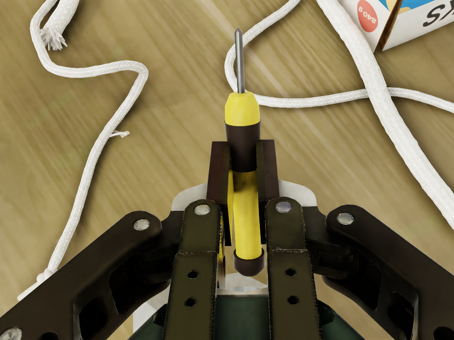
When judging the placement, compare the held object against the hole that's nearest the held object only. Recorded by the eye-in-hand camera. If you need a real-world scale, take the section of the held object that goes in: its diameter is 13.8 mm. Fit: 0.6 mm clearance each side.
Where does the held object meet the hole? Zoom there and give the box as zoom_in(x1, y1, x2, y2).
zoom_in(150, 140, 340, 330)
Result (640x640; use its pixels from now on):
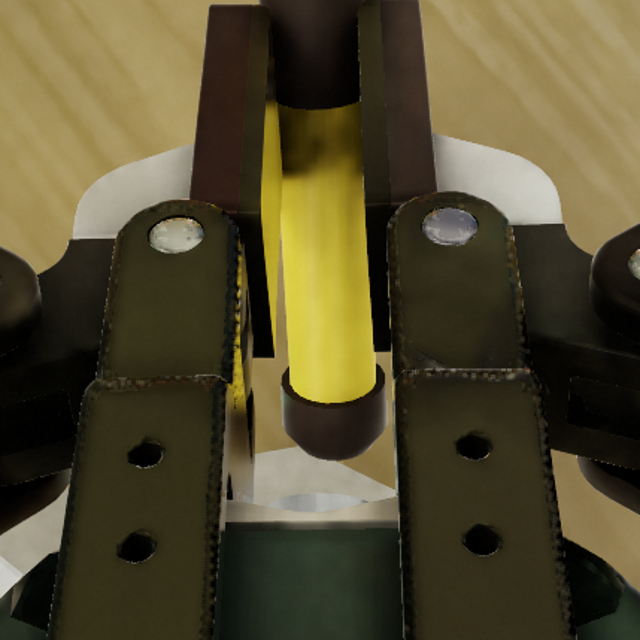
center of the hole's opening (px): (322, 512)
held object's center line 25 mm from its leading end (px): (328, 270)
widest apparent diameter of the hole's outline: 115 px
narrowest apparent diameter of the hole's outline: 40 px
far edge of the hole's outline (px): (323, 492)
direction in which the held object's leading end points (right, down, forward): [0.06, 0.92, 0.38]
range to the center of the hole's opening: 22.0 cm
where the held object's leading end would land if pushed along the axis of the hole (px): (334, 507)

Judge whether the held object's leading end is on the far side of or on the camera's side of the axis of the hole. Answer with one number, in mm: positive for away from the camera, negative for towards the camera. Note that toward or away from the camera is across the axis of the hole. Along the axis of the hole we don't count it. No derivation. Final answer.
2

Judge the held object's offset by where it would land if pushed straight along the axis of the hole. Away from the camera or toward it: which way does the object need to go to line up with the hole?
toward

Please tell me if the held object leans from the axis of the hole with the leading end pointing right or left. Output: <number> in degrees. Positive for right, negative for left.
3

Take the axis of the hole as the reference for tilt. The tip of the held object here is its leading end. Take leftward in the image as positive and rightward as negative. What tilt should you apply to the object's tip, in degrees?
3°

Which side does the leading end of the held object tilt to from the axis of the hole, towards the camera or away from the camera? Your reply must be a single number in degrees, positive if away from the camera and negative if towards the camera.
17
